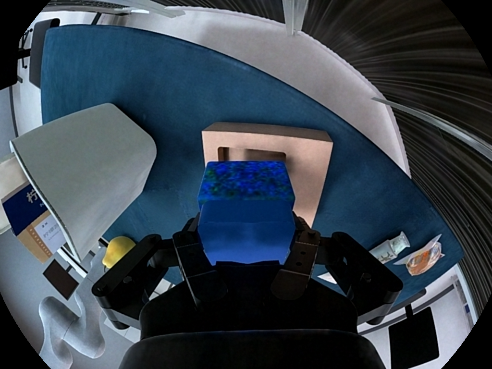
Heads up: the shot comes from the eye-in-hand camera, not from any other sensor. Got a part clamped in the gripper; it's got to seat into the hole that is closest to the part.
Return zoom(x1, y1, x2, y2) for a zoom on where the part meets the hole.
zoom(170, 100, 340, 270)
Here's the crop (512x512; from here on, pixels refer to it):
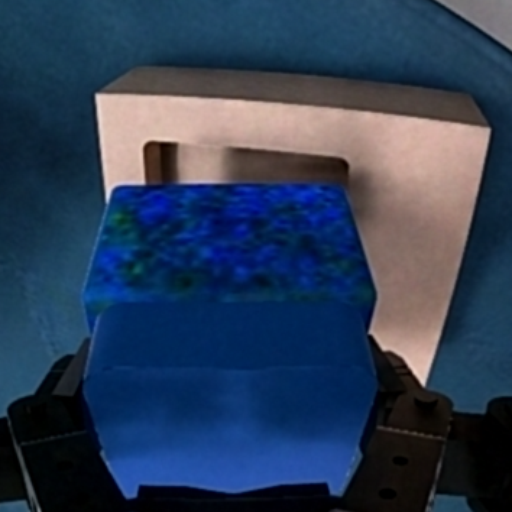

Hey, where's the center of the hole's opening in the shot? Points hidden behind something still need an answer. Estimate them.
(241, 239)

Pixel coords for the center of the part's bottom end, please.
(228, 273)

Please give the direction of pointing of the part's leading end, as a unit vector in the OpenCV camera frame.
[-0.01, -0.63, 0.77]

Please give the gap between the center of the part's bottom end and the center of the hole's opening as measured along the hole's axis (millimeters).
20.0 mm

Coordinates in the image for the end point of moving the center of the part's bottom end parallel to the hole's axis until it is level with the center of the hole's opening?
(241, 240)

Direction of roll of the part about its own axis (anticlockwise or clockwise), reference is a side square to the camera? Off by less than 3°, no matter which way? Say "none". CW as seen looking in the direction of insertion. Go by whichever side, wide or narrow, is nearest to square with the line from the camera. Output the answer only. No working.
none

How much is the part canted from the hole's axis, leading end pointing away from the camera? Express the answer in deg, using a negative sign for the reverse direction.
-2

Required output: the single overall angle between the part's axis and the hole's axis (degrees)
15°
